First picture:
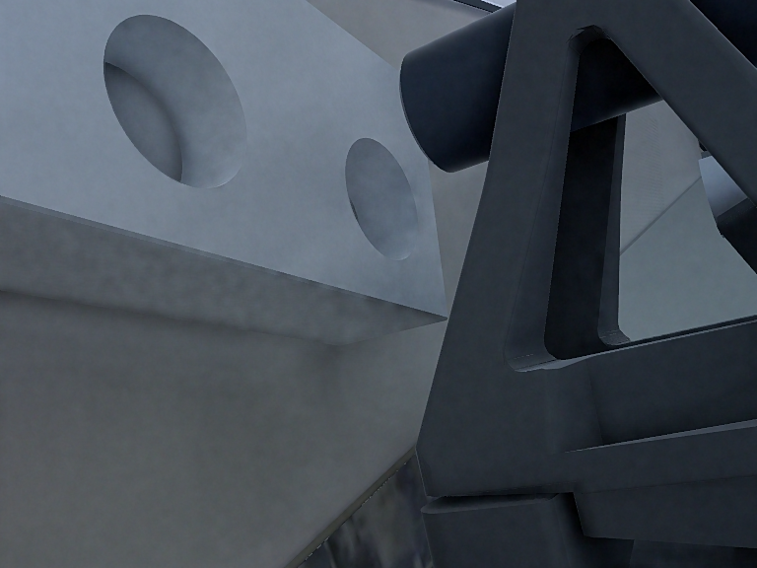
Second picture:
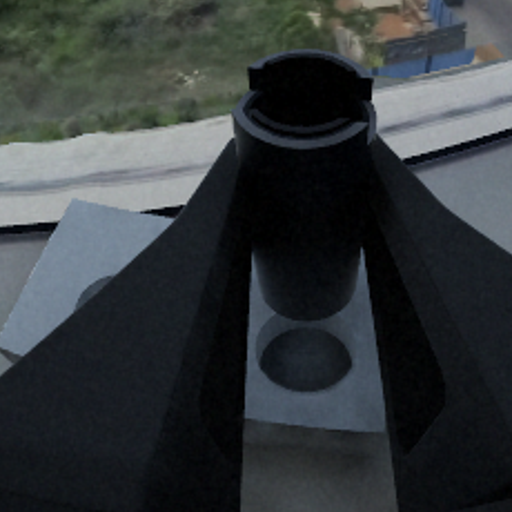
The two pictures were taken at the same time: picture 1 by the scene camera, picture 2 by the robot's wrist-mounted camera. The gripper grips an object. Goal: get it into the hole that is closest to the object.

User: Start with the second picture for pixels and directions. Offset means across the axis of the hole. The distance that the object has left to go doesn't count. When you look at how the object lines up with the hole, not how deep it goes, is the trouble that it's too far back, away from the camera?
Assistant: Yes
